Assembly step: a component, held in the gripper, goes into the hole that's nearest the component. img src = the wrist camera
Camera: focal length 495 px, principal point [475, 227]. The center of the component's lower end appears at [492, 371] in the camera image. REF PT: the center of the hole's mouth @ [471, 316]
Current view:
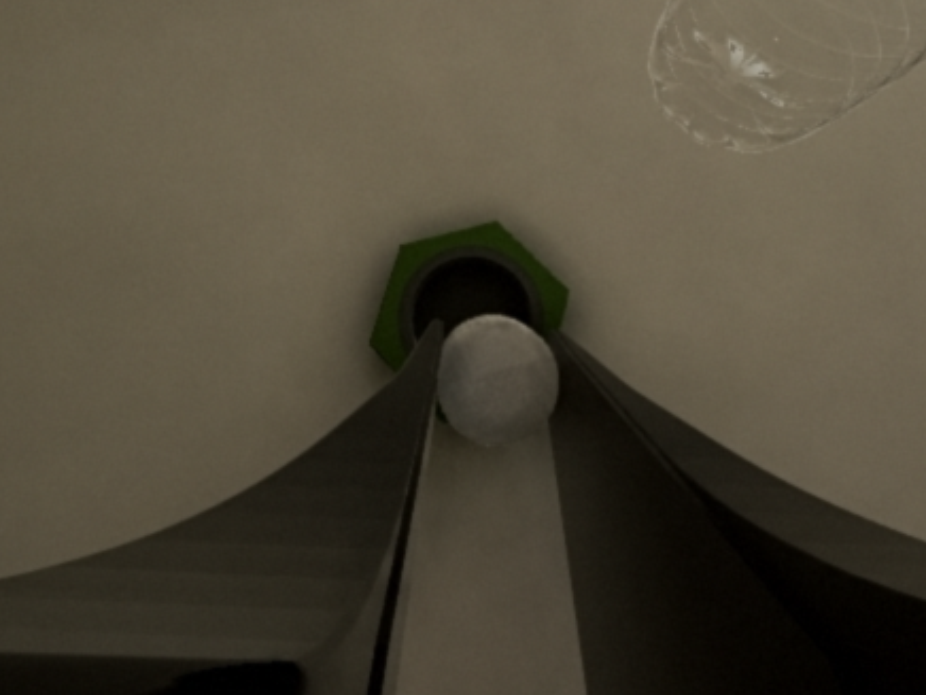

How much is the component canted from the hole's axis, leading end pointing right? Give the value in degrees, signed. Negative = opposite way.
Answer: -3
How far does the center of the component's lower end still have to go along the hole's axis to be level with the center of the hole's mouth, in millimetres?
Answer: Hard to tell when looking along the axis: roughly 2 to 17 mm. A look from the side would help.
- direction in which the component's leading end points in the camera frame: [-0.07, 0.09, 0.99]
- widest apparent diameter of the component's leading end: 115 px
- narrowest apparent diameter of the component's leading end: 111 px
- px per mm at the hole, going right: 3.6
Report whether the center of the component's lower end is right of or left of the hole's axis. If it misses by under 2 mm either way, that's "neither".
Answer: right
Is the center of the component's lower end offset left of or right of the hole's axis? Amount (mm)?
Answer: right, 5.3 mm
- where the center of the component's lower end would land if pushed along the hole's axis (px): [490, 371]
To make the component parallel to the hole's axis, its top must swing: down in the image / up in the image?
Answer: up
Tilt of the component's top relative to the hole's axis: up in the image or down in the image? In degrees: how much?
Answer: down, 11 degrees
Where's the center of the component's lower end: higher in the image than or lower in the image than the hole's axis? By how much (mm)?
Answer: lower, 14.8 mm
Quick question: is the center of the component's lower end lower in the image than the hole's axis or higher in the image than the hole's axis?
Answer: lower
